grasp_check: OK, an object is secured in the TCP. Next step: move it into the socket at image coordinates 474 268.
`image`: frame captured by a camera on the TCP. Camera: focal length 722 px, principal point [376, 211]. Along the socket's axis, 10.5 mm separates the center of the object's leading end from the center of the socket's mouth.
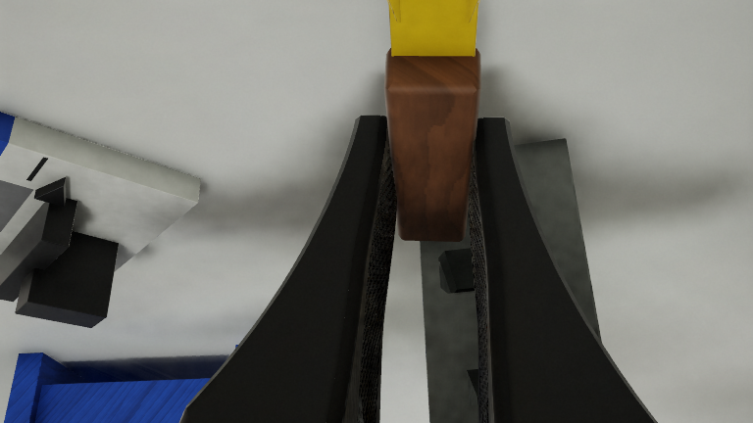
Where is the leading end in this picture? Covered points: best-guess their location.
[431, 224]
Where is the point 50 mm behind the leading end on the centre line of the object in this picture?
[432, 107]
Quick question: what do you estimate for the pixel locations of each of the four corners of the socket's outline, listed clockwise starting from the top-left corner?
[438, 251], [508, 243], [513, 287], [441, 294]
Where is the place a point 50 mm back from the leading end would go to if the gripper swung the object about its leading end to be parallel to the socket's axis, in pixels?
[391, 104]
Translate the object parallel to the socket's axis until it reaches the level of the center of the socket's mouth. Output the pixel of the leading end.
[437, 242]
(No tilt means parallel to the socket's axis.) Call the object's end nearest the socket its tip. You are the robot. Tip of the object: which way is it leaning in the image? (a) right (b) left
b
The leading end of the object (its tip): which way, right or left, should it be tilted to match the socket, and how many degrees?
Right, 8.1°
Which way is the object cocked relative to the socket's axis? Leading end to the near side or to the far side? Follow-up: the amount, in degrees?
far side, 3.2 degrees
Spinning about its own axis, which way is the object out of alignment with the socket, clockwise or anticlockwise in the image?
It's out clockwise.
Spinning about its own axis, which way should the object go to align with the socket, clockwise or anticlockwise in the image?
It should go anticlockwise.
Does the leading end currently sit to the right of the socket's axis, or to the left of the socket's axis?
left
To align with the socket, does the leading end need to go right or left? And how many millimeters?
right, 7.0 mm
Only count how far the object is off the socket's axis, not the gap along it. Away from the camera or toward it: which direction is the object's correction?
Toward the camera.
